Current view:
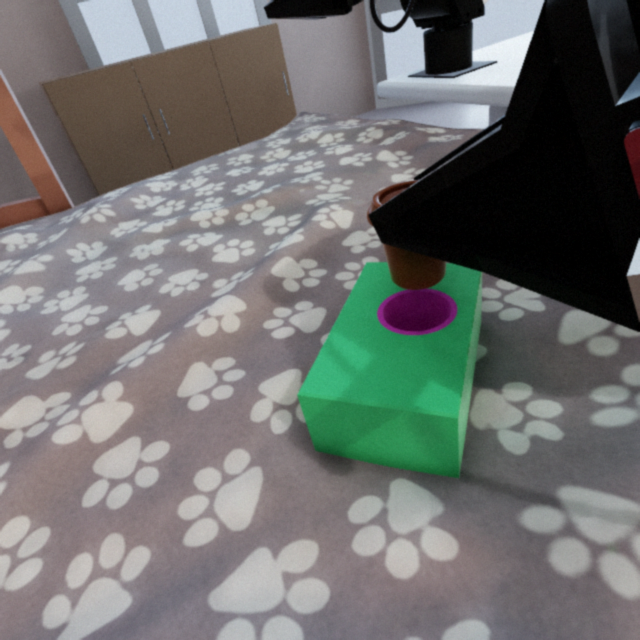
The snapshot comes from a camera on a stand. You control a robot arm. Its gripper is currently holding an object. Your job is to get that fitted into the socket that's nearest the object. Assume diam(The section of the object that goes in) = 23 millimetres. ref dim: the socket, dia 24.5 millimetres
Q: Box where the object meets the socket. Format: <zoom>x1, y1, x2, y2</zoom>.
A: <zoom>360, 230, 500, 370</zoom>
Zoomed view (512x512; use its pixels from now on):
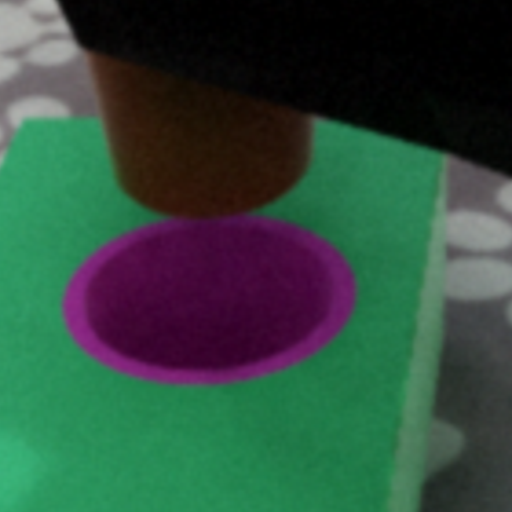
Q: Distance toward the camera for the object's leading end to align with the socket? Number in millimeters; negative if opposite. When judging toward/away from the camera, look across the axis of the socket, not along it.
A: 9.9
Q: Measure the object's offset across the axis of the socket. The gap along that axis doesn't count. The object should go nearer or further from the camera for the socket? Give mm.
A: Nearer, 9.9 mm.
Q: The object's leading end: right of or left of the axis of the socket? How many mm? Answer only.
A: Right, 1.6 mm
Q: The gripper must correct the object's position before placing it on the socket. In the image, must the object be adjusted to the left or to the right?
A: To the left
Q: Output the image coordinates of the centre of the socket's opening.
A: (206, 293)
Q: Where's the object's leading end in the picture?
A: (213, 172)
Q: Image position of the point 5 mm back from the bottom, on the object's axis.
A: (209, 129)
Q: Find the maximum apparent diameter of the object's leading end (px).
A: 200 px
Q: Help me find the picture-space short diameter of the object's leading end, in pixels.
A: 100 px
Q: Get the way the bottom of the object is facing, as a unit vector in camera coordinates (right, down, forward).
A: [0.21, 0.80, 0.56]
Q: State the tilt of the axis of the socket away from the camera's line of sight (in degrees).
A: 54 degrees
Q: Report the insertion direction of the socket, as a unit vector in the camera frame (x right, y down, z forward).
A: [0.19, 0.79, 0.58]
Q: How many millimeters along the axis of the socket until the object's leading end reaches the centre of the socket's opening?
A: 7.9 mm
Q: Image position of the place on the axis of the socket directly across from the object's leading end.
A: (200, 228)
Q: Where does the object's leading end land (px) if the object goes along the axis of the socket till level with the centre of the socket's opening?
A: (217, 236)
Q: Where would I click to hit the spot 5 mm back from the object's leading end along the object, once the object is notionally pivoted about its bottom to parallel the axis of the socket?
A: (209, 130)
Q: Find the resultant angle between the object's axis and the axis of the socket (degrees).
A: 2 degrees
